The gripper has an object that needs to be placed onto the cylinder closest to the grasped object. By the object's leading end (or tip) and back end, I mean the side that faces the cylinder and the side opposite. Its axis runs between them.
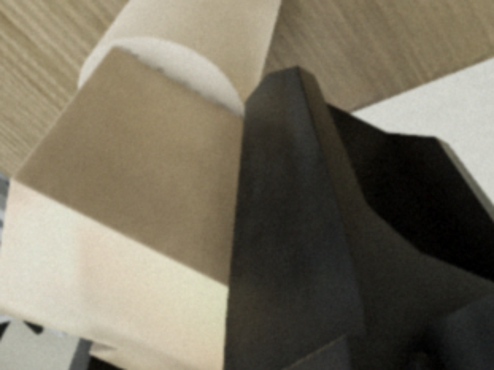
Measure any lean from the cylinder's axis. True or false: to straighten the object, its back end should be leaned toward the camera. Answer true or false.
false
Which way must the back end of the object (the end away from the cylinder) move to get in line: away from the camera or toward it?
Away from the camera
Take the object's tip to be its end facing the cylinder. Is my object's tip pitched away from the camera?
Yes.
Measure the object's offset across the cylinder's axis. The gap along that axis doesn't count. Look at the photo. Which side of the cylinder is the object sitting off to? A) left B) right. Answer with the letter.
B
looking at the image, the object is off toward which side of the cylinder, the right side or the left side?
the right side
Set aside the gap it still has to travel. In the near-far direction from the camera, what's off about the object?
It's too far from the camera.
